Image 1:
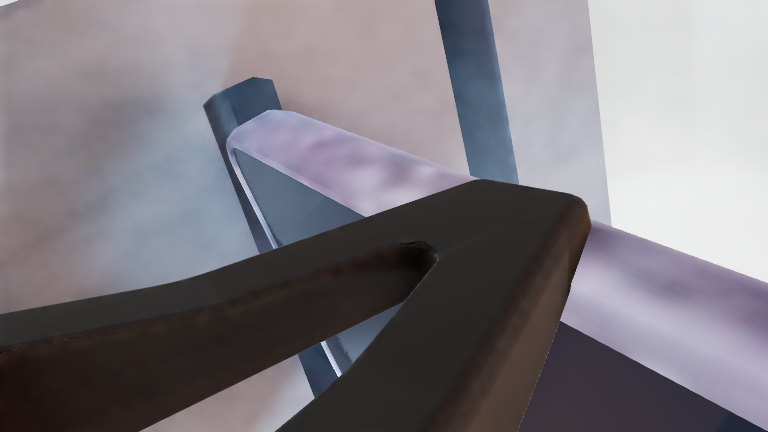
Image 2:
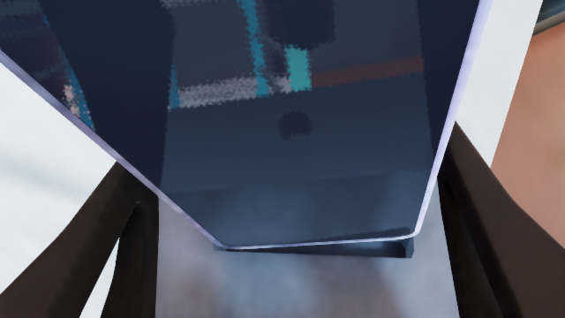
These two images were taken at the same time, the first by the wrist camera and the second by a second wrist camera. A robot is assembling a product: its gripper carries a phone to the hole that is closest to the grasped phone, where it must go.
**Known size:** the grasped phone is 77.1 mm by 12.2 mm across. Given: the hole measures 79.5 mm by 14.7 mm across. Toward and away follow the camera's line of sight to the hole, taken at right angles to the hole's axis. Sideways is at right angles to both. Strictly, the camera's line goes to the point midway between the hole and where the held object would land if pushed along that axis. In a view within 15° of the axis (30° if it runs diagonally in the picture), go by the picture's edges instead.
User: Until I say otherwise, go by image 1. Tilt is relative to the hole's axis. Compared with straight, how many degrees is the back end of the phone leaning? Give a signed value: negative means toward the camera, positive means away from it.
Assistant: -5°
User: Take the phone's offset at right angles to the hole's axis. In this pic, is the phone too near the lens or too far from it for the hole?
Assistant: Too far
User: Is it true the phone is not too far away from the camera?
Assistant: No
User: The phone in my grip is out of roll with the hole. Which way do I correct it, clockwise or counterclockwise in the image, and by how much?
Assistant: Clockwise, by 5°.
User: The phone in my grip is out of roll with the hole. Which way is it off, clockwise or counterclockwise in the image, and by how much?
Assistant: Counterclockwise, by 5°.
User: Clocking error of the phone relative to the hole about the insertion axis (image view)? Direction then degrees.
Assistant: CCW 5 deg
